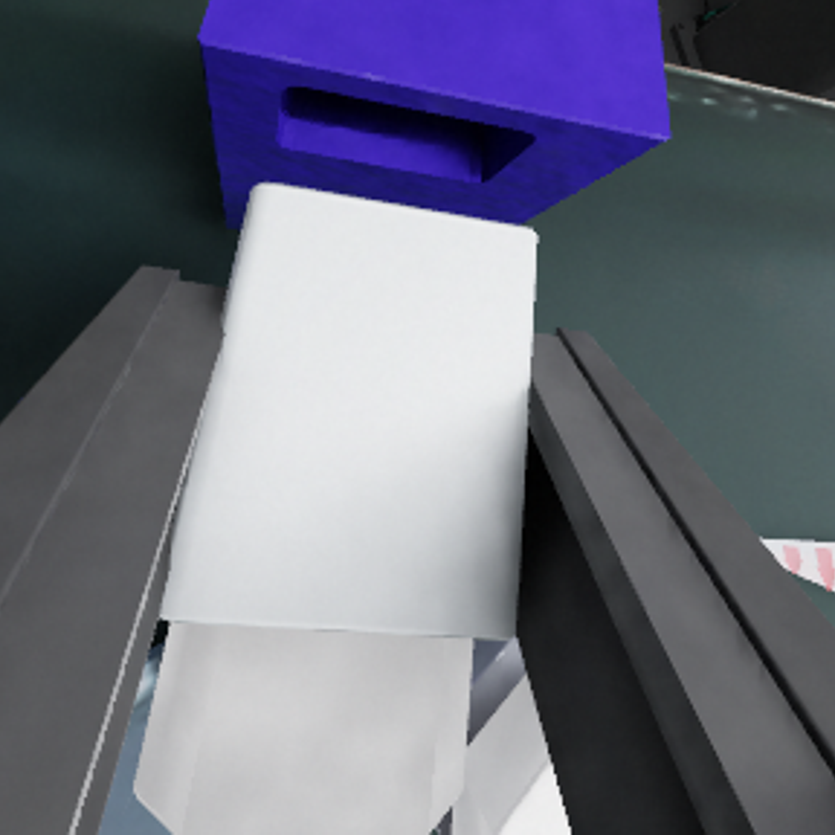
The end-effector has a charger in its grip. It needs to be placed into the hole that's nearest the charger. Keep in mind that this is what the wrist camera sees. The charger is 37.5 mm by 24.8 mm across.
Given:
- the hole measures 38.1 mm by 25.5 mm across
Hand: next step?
Swing the charger's tail end 5 degrees toward the camera, pivoting on its leading end. Shift the charger 4 mm away from the camera. Then push it straight in.
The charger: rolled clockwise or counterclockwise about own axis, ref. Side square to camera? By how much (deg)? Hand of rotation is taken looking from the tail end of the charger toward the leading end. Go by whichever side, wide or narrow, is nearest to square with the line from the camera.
Clockwise, 9 degrees
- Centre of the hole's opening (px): (398, 141)
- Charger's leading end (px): (387, 219)
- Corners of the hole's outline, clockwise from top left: (283, 82), (542, 135), (483, 184), (275, 146)
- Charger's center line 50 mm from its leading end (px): (321, 666)
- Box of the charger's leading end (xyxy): [252, 177, 545, 249]
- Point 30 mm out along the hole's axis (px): (373, 342)
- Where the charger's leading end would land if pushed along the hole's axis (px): (398, 130)
